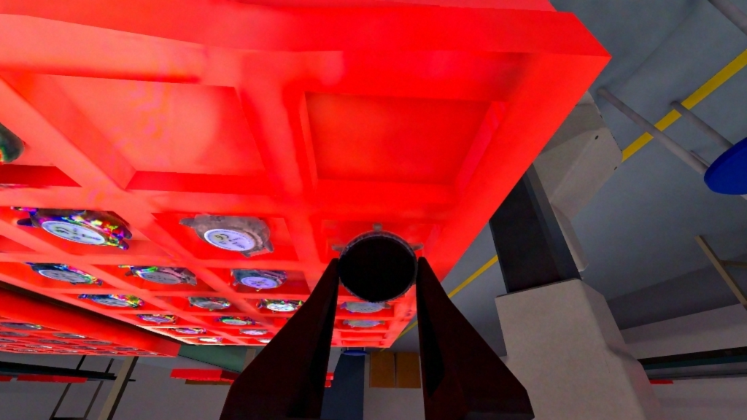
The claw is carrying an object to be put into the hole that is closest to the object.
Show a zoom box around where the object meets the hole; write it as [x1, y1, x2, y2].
[260, 150, 510, 400]
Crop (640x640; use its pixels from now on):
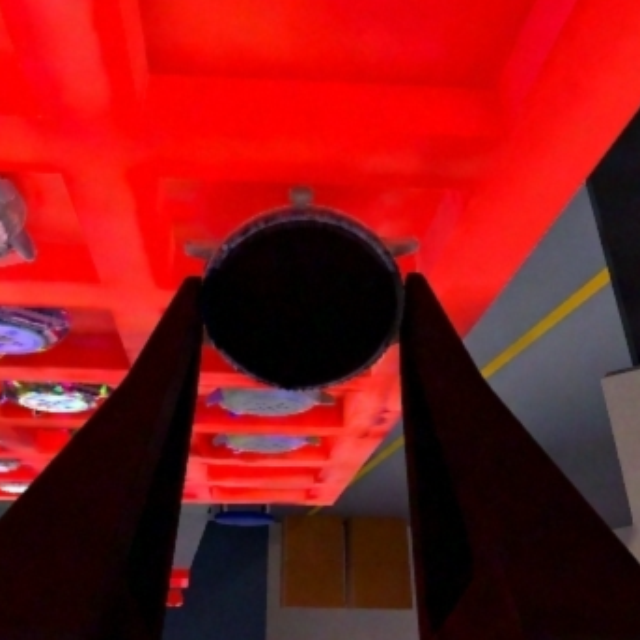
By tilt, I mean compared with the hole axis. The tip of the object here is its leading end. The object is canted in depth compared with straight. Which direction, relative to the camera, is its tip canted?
Away from the camera
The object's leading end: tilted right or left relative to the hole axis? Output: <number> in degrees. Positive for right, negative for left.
-1
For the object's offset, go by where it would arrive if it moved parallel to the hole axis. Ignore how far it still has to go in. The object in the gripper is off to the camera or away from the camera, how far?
To the camera, 6.2 mm.
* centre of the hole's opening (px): (303, 243)
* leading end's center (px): (301, 283)
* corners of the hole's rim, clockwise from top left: (147, 175), (476, 189), (420, 293), (170, 284)
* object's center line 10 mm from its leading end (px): (302, 305)
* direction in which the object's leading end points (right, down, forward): [-0.01, -0.30, 0.96]
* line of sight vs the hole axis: 63°
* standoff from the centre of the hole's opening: 13.0 mm
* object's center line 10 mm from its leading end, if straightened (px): (301, 326)
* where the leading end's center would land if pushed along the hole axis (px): (302, 230)
